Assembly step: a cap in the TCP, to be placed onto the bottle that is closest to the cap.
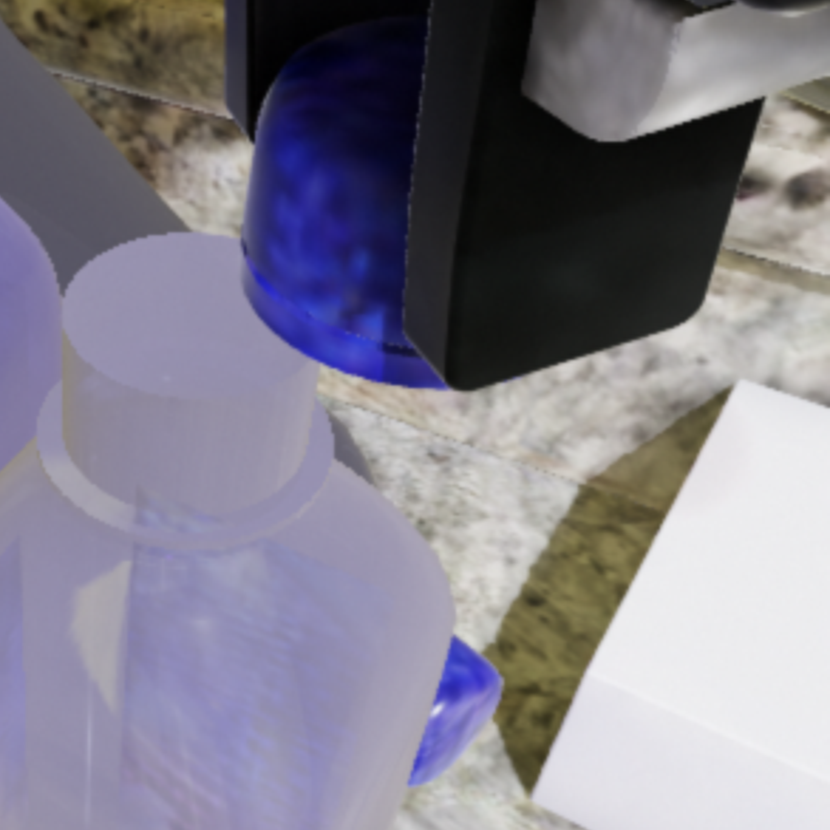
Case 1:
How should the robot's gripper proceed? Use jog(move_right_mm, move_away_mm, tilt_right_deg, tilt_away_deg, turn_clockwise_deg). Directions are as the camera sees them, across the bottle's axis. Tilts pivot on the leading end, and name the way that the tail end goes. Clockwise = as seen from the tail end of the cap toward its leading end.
jog(-19.4, 1.8, -1, 1, 0)

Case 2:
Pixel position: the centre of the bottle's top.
[192, 309]

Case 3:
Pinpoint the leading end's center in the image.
[410, 275]

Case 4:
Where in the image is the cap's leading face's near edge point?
[403, 388]

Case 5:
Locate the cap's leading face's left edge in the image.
[238, 255]

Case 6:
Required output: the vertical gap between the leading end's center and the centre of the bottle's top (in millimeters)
8 mm

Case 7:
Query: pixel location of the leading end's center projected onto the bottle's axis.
[198, 241]

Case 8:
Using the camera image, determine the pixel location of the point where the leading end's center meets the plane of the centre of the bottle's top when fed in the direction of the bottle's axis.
[395, 345]

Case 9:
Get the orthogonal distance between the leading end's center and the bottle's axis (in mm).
19 mm
